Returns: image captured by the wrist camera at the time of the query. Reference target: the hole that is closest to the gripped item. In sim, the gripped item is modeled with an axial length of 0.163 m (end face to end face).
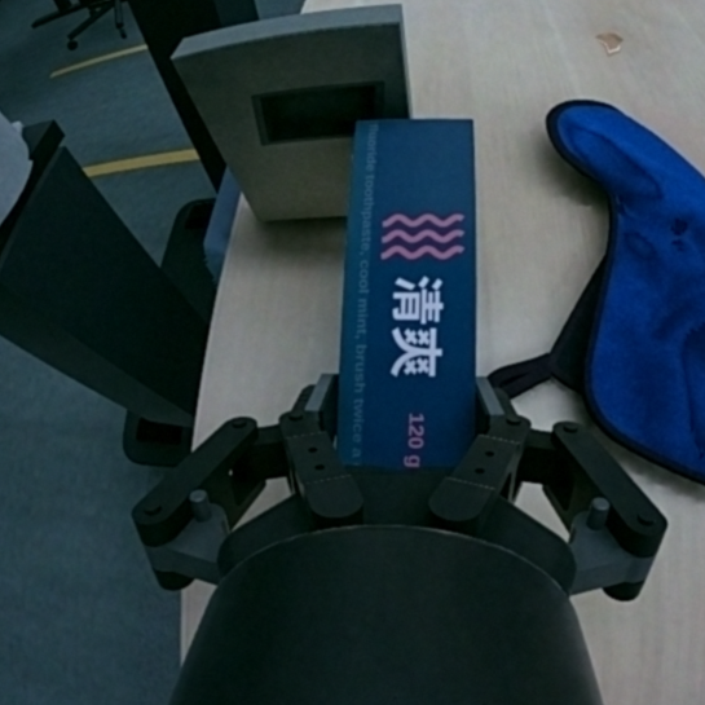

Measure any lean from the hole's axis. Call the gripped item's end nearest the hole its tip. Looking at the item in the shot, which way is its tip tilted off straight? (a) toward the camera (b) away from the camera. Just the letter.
a

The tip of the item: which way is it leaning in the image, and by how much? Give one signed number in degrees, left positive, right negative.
2.6°
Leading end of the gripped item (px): (411, 135)
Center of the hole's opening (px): (317, 114)
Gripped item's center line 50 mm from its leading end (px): (407, 230)
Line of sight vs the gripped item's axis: 55.7°
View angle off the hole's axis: 40.9°
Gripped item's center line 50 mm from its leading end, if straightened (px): (407, 216)
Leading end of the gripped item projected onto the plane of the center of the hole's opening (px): (411, 128)
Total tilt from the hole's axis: 13.7°
